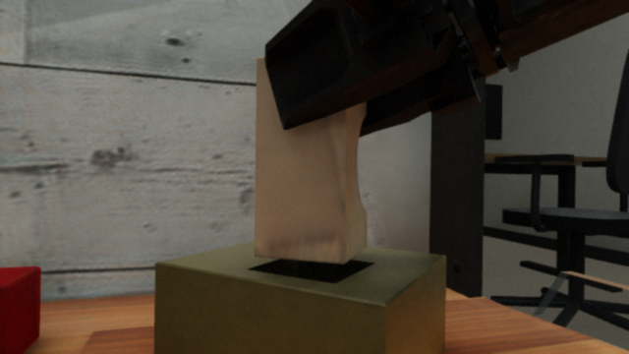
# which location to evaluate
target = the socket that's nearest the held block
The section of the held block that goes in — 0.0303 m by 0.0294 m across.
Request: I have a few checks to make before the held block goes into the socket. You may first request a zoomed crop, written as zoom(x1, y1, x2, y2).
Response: zoom(190, 80, 440, 330)
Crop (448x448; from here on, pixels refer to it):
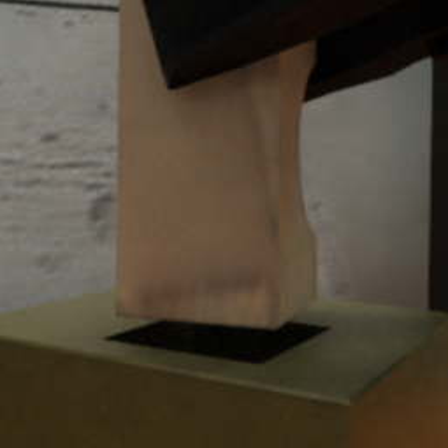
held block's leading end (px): x=223, y=308
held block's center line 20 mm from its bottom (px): x=224, y=201
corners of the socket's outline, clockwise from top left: x=100, y=338, x=196, y=309, x=332, y=327, x=258, y=365
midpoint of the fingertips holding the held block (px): x=203, y=44
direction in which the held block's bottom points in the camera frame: [-0.01, 1.00, 0.00]
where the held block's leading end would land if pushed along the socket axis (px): x=222, y=332
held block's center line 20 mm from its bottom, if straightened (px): x=224, y=201
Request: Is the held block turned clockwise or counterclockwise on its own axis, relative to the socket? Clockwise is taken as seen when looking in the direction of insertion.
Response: counterclockwise
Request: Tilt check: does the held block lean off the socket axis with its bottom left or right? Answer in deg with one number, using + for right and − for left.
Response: 0
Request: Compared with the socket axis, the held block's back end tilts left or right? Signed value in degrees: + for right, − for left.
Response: 0
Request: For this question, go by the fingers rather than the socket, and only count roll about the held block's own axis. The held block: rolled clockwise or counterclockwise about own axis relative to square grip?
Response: counterclockwise
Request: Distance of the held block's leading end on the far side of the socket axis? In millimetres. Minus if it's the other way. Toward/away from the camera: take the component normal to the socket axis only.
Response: 0
